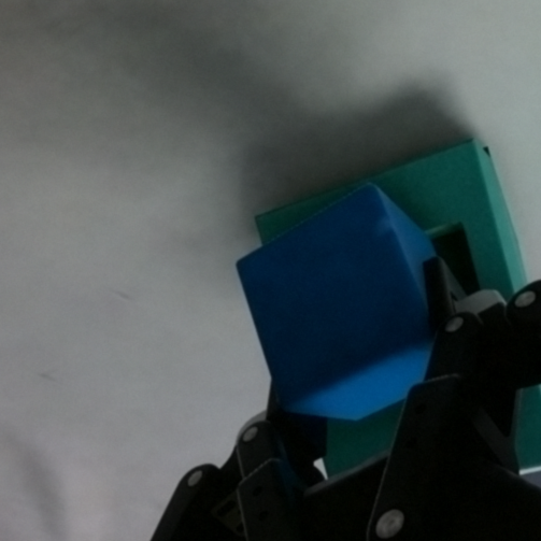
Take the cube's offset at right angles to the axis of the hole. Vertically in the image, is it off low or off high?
Low
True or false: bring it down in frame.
False
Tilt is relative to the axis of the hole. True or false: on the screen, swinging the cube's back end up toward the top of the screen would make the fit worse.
True
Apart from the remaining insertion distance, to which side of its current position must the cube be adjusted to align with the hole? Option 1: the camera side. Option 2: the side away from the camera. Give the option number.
1
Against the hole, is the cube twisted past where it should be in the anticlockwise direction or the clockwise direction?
anticlockwise
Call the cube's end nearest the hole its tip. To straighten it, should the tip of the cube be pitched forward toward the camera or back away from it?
The tip should be pitched back away from the camera.
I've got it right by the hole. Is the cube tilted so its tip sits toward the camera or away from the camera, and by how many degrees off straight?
Tip toward the camera, 2°
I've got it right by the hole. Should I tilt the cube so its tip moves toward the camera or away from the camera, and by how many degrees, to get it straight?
Tip away from the camera, 2°
